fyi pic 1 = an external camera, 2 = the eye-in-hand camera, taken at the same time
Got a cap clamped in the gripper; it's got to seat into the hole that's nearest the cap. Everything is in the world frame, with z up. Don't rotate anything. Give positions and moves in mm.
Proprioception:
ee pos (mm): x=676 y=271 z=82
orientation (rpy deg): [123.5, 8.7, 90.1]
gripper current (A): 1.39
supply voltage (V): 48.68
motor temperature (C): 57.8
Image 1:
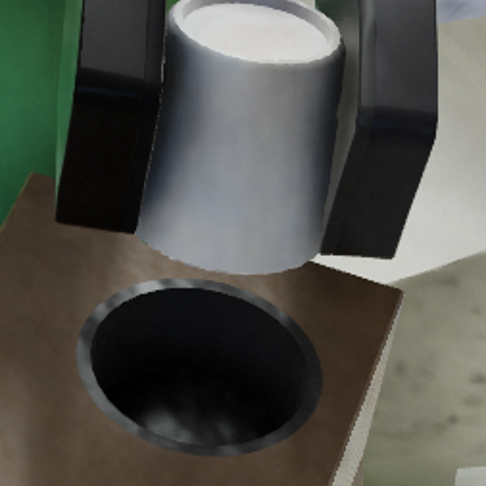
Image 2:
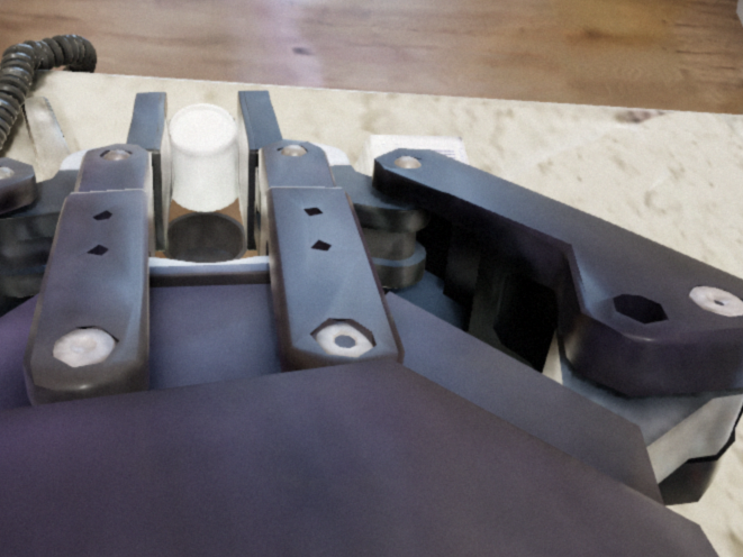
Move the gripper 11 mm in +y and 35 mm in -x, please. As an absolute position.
x=641 y=282 z=82
